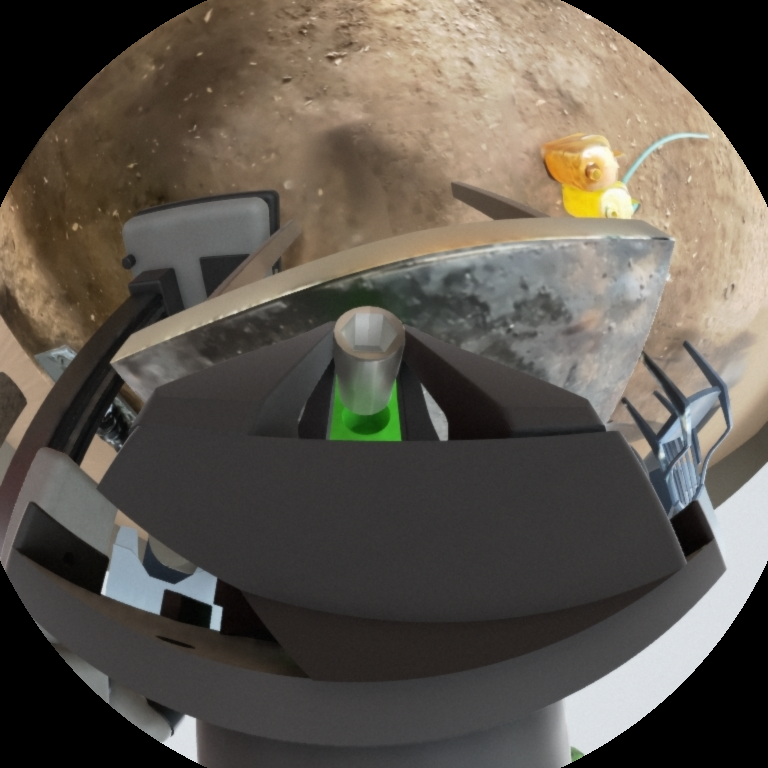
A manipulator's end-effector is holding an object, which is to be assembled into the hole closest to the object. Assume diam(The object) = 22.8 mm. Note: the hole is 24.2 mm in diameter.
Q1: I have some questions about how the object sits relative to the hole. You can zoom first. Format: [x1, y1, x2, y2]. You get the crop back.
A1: [250, 270, 480, 500]
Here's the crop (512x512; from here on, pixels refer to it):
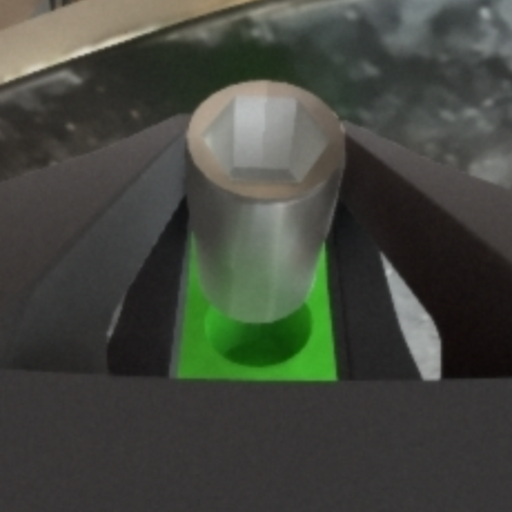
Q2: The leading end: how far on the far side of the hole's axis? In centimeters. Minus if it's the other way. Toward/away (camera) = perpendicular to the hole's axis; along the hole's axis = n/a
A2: -0.81
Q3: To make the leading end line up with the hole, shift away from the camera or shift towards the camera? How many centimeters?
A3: away, 0.81 cm
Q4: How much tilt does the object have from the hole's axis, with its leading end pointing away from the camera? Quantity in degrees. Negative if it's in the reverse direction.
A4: 14
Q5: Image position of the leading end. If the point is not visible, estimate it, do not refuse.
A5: (255, 271)
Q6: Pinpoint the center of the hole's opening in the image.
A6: (258, 322)
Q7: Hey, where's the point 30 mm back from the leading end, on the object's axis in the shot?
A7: (263, 171)
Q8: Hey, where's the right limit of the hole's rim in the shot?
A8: (313, 320)
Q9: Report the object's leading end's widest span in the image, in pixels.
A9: 118 px
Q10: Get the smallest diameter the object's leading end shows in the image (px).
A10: 103 px
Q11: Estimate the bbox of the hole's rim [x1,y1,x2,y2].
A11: [204, 281, 313, 367]
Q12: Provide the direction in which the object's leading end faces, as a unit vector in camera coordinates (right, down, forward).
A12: [-0.09, 0.51, 0.85]
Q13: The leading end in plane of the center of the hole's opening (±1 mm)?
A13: no
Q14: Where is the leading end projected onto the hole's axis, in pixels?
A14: (256, 241)
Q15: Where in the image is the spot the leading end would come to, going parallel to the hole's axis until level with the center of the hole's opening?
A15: (258, 351)
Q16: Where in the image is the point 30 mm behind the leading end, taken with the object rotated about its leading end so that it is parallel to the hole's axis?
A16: (253, 138)
